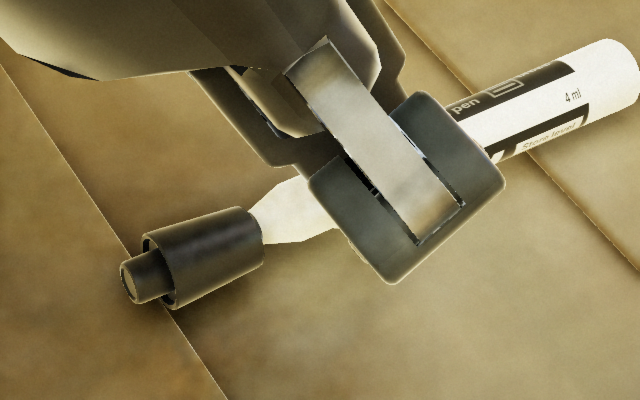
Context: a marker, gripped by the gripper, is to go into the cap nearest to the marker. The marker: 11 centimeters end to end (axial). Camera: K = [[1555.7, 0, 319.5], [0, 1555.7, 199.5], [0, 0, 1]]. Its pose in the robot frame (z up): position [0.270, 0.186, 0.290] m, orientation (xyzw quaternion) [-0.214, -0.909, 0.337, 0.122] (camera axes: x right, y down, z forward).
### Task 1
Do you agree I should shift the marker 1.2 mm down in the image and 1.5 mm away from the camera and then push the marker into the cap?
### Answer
Yes. It's already straight, so go ahead.
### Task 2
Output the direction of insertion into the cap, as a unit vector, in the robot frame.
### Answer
[1.00, 0.06, 0.00]
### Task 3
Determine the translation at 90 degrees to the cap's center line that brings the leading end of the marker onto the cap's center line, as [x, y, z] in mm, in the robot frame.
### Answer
[0.0, 0.1, -1.9]
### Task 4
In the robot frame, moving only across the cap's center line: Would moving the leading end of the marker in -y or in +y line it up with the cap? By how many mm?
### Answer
+y, 0.1 mm
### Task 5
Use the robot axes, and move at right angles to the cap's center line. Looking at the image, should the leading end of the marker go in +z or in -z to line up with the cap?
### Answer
-z
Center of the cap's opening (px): (247, 236)
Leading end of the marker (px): (253, 228)
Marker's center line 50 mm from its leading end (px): (430, 152)
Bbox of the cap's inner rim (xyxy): [232, 207, 262, 265]
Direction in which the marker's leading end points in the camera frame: [-0.84, 0.36, -0.41]
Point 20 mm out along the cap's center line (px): (321, 206)
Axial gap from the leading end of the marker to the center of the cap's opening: 1.7 mm
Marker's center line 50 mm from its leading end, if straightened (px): (433, 156)
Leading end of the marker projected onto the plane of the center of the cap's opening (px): (247, 230)
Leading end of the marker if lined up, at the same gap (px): (253, 233)
